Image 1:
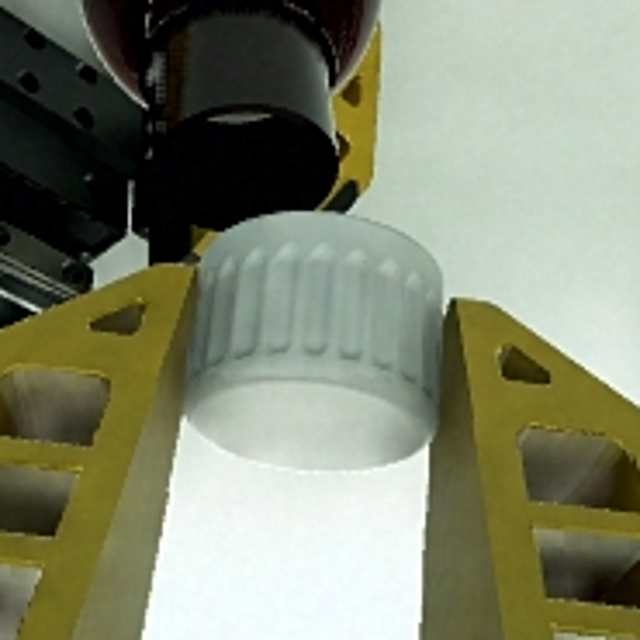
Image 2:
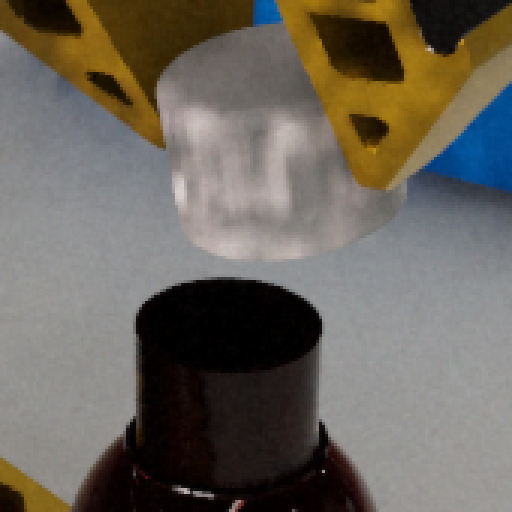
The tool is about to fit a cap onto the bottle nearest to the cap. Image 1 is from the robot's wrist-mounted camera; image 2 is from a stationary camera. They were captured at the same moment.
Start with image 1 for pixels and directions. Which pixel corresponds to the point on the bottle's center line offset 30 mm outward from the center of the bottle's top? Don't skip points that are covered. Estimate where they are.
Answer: (256, 362)

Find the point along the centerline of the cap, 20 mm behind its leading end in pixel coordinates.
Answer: (307, 430)

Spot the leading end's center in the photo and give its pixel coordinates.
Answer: (321, 280)

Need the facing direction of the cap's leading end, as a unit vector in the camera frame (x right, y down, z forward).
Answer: [0.09, -0.86, 0.50]

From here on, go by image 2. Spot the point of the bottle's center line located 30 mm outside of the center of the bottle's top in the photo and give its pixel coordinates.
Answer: (231, 123)

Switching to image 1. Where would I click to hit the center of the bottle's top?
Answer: (244, 172)

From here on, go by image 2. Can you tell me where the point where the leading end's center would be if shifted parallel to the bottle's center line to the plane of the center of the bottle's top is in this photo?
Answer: (289, 337)

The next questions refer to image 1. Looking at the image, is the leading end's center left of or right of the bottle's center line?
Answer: right

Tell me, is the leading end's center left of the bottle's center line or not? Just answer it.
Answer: no

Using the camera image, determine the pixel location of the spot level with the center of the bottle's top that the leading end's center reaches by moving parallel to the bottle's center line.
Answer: (307, 158)

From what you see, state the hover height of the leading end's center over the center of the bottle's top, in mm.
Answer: 20 mm

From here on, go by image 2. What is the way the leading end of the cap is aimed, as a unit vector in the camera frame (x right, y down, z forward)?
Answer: [0.11, 0.82, 0.56]

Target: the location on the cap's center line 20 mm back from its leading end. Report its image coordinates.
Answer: (268, 63)

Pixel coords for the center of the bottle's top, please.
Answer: (229, 324)

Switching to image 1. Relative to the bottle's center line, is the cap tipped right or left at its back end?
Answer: left

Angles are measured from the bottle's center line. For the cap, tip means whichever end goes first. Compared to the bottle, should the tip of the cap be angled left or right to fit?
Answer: Left.

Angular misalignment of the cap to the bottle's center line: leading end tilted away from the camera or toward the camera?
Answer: toward

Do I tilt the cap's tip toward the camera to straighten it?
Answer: No.

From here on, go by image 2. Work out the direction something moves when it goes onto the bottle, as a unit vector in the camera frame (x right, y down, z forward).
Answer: [-0.08, 0.82, 0.56]

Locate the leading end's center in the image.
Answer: (293, 205)
